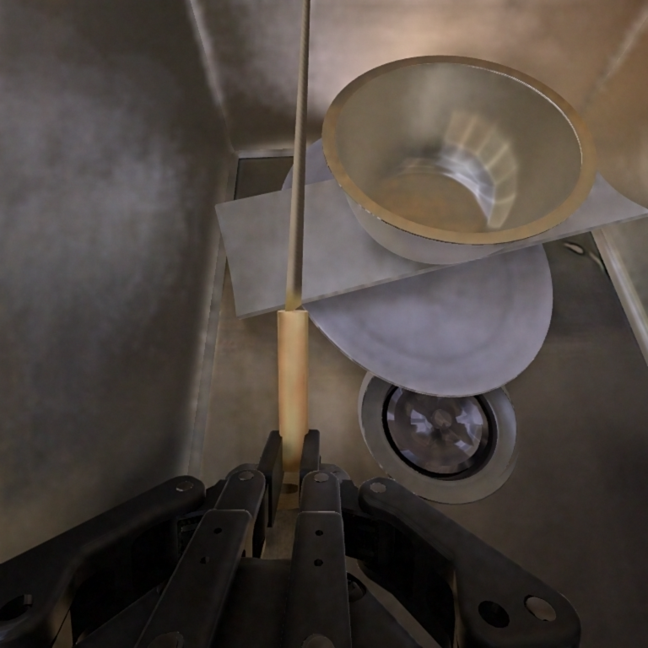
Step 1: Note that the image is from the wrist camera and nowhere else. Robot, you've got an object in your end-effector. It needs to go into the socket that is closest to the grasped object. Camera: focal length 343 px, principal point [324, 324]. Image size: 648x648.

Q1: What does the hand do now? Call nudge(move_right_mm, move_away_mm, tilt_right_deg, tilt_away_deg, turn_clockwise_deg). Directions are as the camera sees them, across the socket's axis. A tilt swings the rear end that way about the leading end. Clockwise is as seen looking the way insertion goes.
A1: nudge(-5.2, 2.9, 0, 14, 0)
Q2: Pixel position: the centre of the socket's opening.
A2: [282, 488]
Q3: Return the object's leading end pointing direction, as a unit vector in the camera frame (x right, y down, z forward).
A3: [-0.03, 0.99, 0.15]
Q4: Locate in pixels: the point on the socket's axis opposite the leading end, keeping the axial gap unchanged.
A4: [282, 464]
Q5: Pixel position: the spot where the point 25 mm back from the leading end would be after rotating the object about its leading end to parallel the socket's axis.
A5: [294, 409]
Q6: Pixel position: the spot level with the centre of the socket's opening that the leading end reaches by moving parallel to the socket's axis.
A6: [294, 490]
